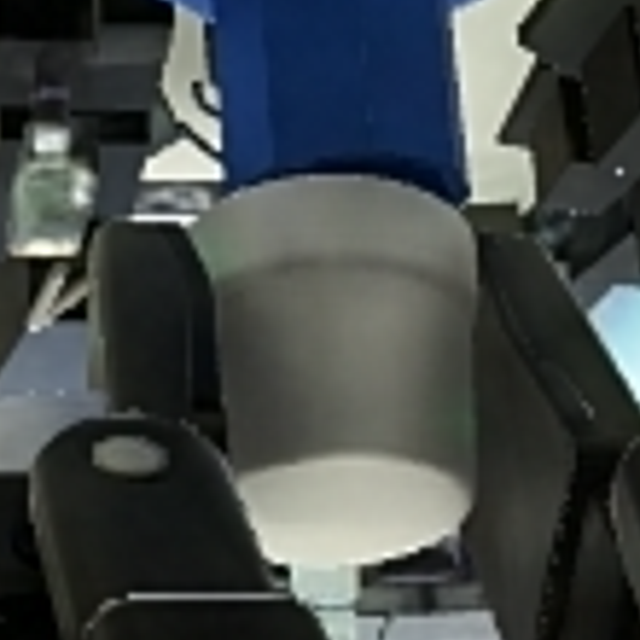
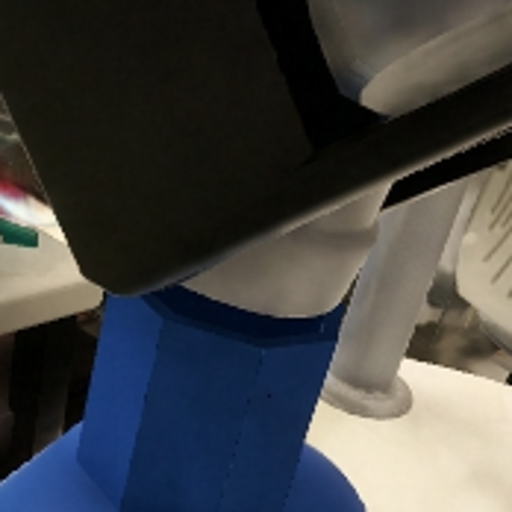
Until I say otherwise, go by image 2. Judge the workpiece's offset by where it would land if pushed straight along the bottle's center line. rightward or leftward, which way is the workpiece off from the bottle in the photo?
leftward

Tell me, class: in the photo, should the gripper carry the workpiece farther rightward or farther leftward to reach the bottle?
It should carry it farther rightward.

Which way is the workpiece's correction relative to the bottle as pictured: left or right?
Right

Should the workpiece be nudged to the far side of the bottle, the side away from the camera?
No

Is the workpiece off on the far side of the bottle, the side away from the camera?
Yes

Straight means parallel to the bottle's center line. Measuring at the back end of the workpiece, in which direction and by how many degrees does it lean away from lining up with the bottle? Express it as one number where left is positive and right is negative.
-12°

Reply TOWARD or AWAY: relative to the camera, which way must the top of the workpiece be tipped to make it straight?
AWAY

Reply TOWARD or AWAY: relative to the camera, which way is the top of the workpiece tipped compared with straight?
TOWARD
